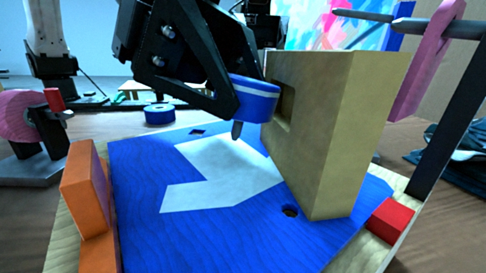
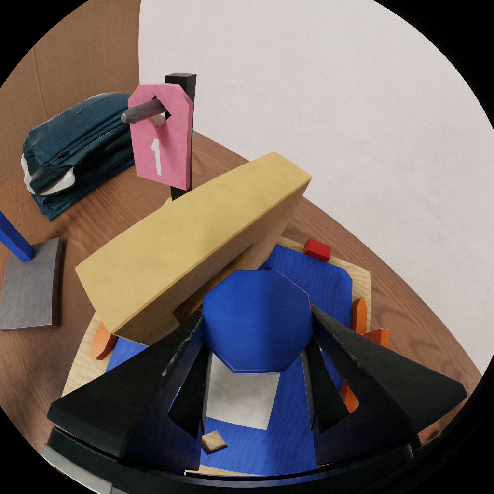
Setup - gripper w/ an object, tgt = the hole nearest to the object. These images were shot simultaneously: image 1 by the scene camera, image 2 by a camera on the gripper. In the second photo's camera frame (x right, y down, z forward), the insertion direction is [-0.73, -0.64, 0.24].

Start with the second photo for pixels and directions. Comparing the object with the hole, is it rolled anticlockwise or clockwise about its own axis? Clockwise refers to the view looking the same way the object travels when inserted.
anticlockwise
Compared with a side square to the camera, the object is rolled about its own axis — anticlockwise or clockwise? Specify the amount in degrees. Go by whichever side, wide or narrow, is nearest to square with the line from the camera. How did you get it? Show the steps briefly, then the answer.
Across its leading end, its midline runs from [205, 308] to [238, 280]
Square to the camera, that would run from [207, 309] to [237, 278]
So it's rolled about 14° clockwise
Answer: clockwise, 14°
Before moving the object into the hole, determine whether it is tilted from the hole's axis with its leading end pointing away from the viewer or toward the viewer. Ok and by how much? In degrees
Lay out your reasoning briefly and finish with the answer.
If it were straight, the object would be seen about 80° from end-on
It's seen about 68° from end-on
Its back end leans 80 - 68 = 12° toward the viewer, so its leading end points away from the viewer
Answer: away, 12°
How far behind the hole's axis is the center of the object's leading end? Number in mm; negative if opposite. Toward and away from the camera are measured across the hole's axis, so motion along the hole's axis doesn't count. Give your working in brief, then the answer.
The second photo: leading end at [222, 294], hole at [215, 286]
The first photo: leading end at [272, 103], hole at [278, 102]
Let g be the gap along the axis, d the offset away from the second photo's camera, and s the offset to the right in the second photo
s ≈ -0.1 mm
In the second photo it looks 5.0 mm out along the axis: 0.97 g + 0.22 d = 5.0
In the first photo it looks 0.3 mm across the axis (down is positive): 1.0 d - 0.03 s = 0.3
Solving: g = 5.1 mm, d = 0.3 mm
Answer: 0.3
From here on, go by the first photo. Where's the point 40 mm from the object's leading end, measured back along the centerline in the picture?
[220, 91]
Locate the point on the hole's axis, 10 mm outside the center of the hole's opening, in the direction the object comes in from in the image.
[266, 102]
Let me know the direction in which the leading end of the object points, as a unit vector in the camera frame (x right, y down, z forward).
[0.96, 0.17, 0.22]
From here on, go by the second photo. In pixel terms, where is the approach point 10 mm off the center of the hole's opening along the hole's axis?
[229, 301]
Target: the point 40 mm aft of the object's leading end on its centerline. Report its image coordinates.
[287, 351]
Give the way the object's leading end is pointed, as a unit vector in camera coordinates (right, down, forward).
[-0.72, -0.55, 0.43]
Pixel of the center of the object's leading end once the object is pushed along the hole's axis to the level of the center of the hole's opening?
[214, 286]
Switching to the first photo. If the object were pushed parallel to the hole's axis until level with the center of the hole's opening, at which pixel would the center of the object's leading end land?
[278, 103]
